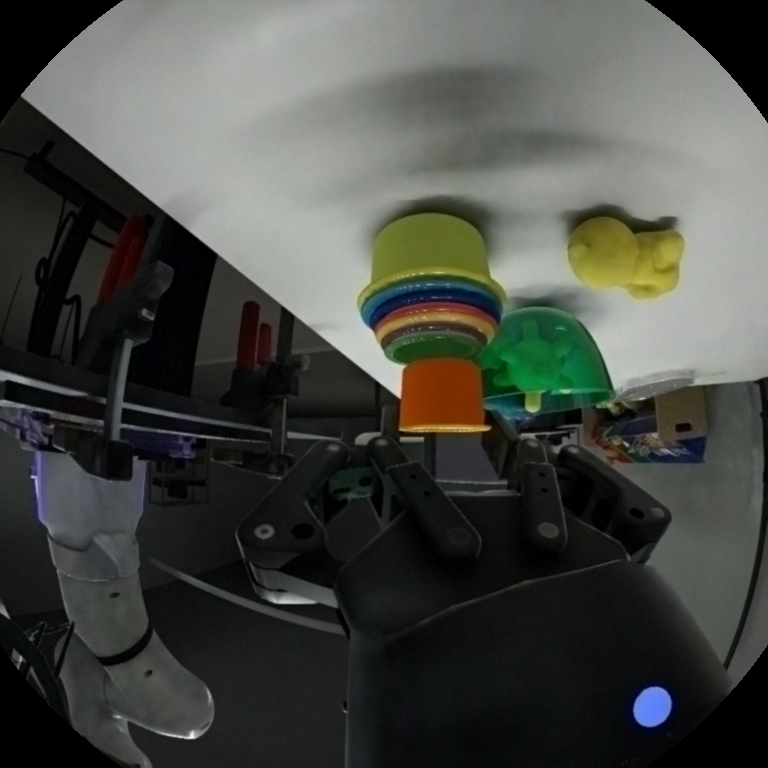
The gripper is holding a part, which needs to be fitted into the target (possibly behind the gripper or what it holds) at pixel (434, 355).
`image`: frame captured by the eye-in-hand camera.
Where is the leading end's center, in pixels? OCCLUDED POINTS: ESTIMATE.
(441, 366)
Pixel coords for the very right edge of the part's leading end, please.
(478, 366)
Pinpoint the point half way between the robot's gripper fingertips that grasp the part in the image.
(439, 421)
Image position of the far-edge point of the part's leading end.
(441, 374)
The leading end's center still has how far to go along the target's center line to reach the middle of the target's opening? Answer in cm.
0.71 cm
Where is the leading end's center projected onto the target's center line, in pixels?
(434, 368)
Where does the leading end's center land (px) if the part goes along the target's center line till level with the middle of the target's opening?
(441, 354)
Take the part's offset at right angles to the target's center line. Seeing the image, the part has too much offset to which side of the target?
The right
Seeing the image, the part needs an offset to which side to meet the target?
The left
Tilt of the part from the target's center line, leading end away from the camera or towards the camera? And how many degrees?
Towards, 1.9°
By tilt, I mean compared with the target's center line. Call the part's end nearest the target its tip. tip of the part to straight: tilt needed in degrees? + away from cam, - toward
+1.9°
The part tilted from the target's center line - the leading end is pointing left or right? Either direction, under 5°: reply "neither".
neither
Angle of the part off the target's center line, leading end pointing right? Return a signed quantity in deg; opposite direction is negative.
1.1
